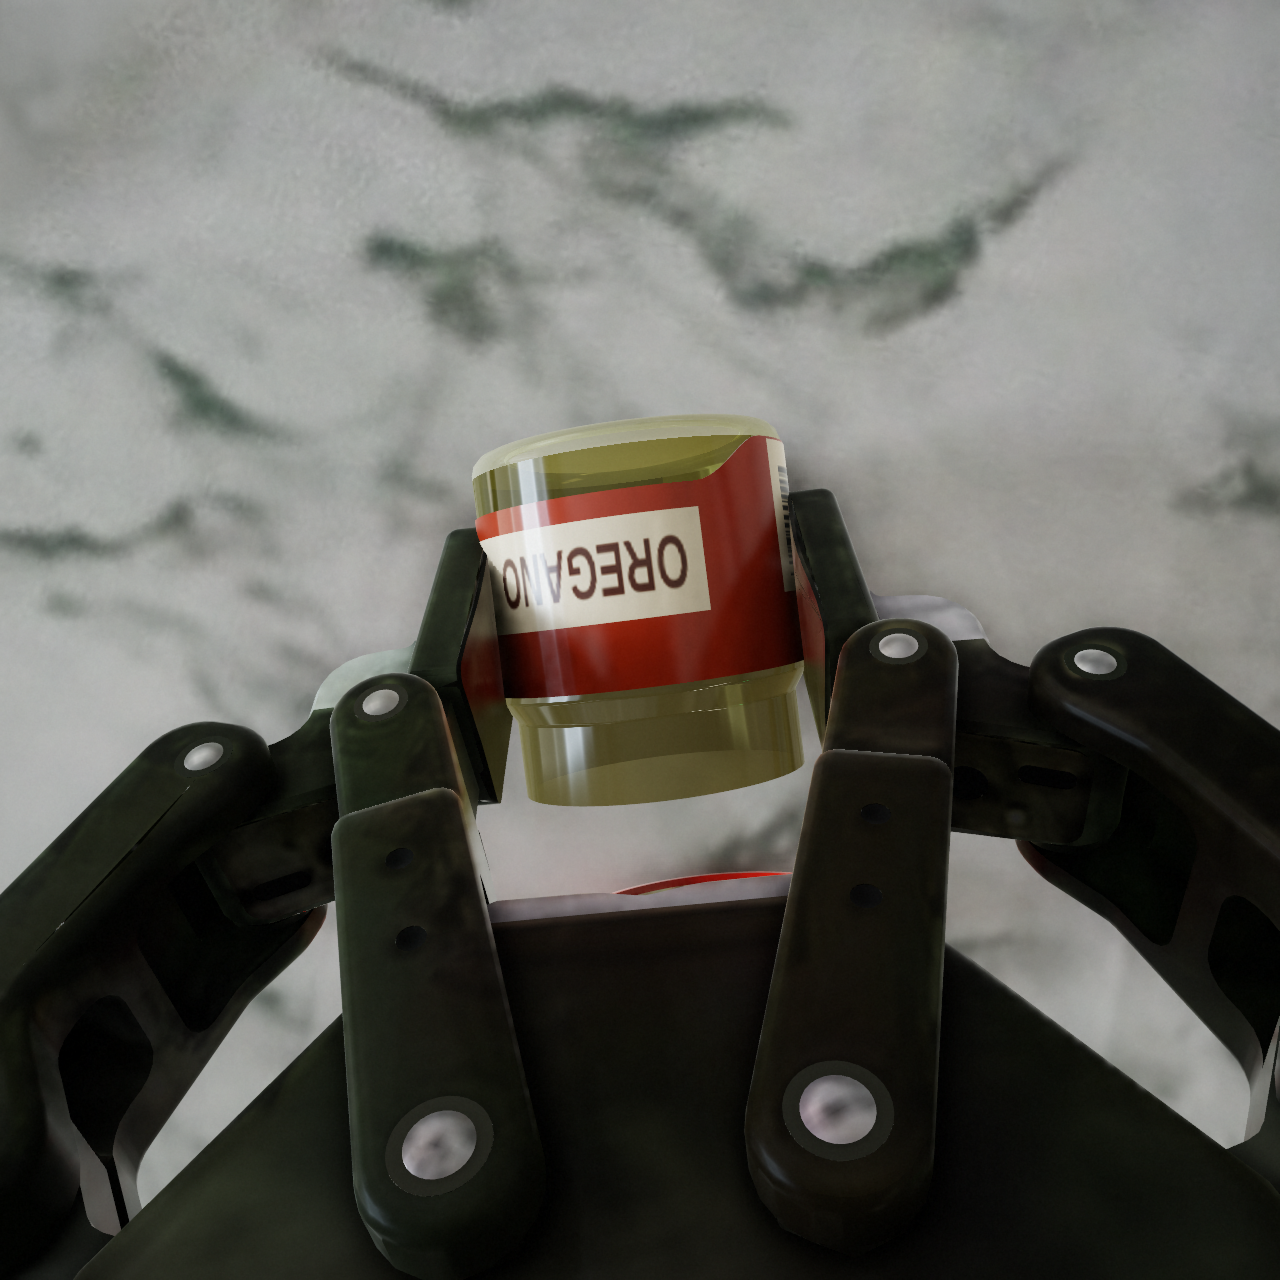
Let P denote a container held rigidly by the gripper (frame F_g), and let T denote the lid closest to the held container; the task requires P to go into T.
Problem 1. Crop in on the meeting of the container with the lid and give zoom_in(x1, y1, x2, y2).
zoom_in(360, 370, 1100, 1110)
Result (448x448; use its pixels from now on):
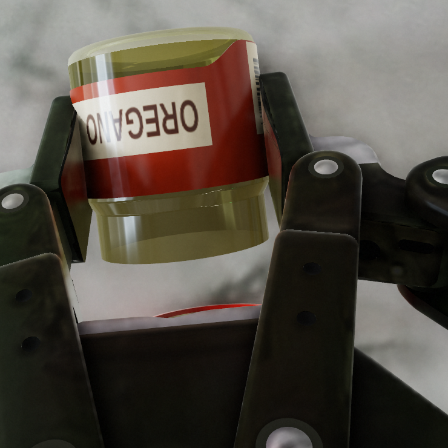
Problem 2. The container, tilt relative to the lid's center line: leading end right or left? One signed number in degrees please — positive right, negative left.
1
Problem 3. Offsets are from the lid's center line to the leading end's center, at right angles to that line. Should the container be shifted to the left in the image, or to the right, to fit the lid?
It should be shifted to the right.
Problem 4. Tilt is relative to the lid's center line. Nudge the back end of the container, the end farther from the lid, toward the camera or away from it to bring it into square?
Away from it
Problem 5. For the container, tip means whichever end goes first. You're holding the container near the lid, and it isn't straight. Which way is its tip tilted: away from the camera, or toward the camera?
away
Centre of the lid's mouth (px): (211, 325)
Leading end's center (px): (185, 245)
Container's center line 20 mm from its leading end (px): (174, 163)
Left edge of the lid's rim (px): (127, 334)
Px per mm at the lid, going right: 4.2
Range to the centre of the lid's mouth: 16.4 cm
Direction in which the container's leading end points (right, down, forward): [0.13, 0.99, 0.04]
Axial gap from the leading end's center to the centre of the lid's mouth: 19.6 mm
